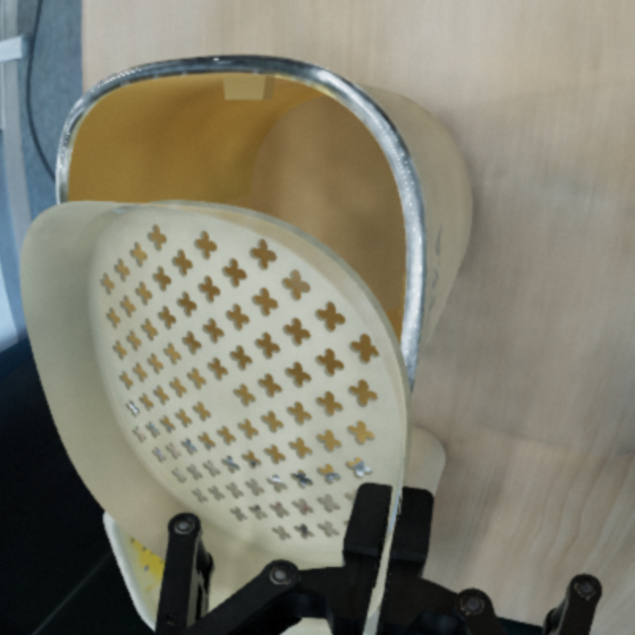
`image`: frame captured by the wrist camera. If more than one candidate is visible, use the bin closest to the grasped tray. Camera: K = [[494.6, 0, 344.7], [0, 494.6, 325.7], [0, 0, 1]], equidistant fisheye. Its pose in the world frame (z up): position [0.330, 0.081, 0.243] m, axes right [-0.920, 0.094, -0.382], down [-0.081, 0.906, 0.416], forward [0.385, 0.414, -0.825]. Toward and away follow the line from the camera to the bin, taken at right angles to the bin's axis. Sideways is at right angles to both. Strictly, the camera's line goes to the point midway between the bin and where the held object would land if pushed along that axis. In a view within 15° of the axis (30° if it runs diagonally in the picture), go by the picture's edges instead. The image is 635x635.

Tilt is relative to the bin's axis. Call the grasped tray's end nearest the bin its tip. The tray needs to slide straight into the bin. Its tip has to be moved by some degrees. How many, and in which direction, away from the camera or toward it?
2 degrees, away from the camera.
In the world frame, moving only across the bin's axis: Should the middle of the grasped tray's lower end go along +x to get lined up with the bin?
Yes
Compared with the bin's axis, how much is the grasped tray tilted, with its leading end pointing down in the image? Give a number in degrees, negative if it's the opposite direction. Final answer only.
3
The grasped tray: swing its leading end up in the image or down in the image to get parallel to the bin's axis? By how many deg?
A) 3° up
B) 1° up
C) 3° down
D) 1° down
A
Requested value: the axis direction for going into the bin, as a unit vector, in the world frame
[0.00, 0.00, -1.00]
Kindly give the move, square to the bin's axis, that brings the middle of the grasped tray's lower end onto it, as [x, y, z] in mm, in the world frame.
[13.0, -29.9, 0.0]
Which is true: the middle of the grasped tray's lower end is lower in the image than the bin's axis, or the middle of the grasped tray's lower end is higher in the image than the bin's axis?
Lower
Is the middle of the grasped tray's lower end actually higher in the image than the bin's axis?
No
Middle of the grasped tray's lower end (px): (225, 401)
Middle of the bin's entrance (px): (197, 294)
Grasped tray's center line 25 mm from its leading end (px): (171, 446)
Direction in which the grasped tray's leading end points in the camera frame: [0.43, -0.39, 0.81]
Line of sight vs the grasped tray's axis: 52°
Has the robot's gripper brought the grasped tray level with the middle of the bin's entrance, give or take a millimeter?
No
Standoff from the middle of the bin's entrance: 13.1 mm
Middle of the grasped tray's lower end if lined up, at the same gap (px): (171, 310)
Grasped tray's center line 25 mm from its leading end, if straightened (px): (175, 448)
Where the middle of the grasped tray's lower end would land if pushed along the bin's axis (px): (247, 381)
